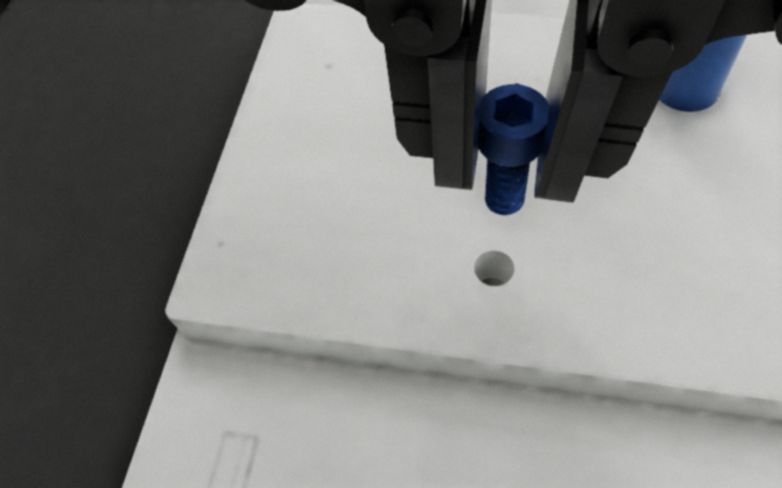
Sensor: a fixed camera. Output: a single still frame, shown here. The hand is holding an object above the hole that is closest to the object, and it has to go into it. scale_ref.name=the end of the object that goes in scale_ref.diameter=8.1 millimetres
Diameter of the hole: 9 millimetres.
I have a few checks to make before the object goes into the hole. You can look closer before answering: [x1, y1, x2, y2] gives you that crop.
[390, 110, 610, 330]
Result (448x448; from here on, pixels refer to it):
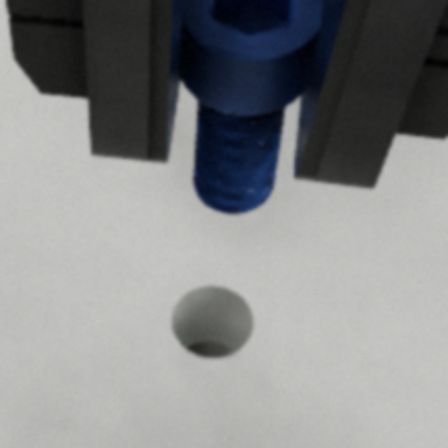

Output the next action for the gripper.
Shift the object 1.2 mm to the left and 5.6 mm toward the viewer. Then slide it straight in.
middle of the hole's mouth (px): (212, 321)
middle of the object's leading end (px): (233, 183)
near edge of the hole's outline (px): (209, 356)
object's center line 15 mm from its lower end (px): (242, 95)
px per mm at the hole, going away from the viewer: 7.8
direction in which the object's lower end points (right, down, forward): [0.09, 0.50, 0.86]
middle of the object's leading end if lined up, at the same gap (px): (218, 229)
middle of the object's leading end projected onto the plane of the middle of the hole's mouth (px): (225, 278)
